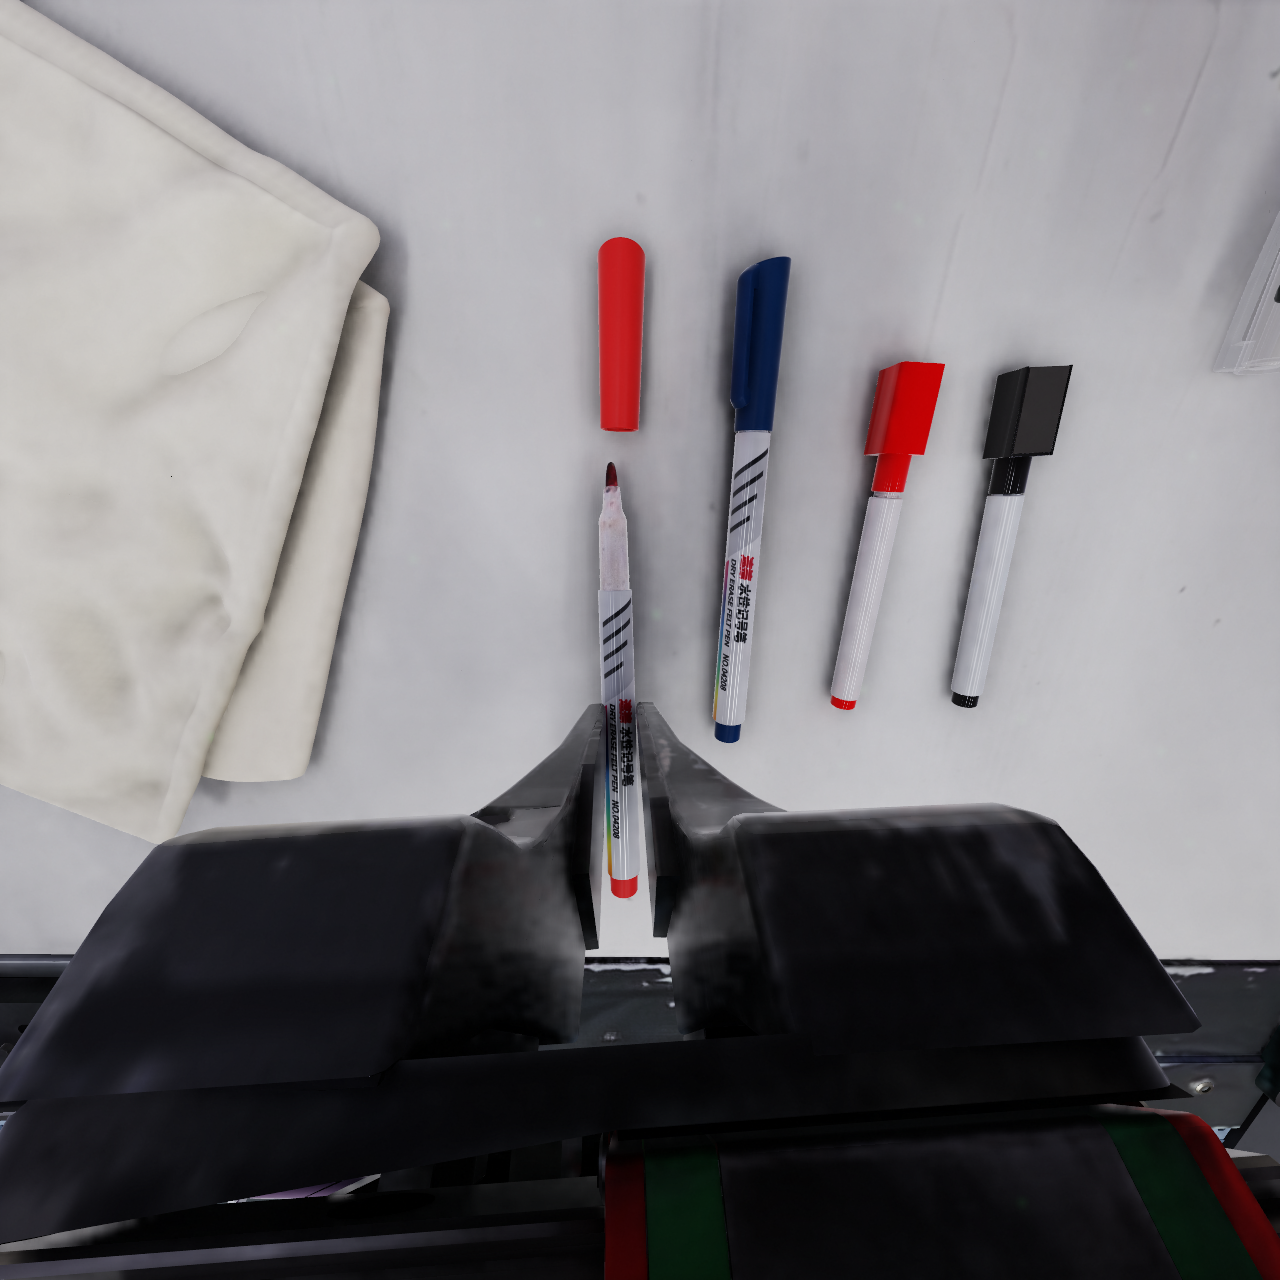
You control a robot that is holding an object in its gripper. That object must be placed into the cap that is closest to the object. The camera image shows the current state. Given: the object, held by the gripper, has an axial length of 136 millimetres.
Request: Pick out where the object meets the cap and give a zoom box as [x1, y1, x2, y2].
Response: [520, 380, 700, 560]
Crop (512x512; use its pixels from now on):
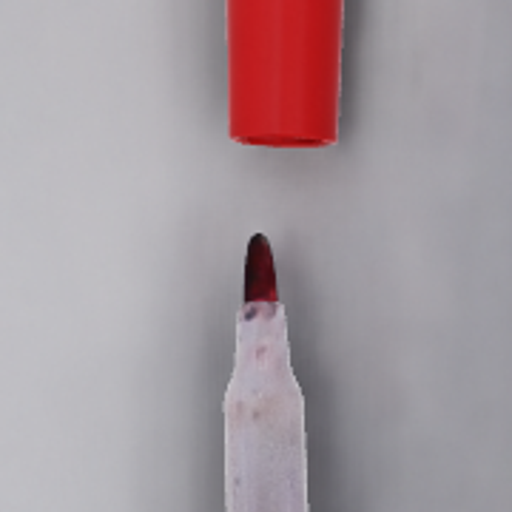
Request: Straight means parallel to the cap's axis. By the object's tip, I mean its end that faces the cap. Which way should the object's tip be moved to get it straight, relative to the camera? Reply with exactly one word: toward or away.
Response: toward
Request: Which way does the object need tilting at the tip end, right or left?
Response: Right
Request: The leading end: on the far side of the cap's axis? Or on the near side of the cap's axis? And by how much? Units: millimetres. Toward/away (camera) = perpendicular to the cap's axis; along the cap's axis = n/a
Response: Unclear from this view: probably between 5.0 mm to the near side and 7.0 mm to the far side. A closer look or another angle would help.
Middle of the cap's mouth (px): (283, 142)
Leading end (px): (258, 233)
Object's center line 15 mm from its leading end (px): (263, 387)
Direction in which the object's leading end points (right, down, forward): [-0.02, -0.99, -0.17]
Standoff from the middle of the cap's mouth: 8.7 mm
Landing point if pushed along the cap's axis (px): (259, 139)
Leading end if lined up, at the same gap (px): (281, 235)
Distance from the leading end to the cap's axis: 3.1 mm
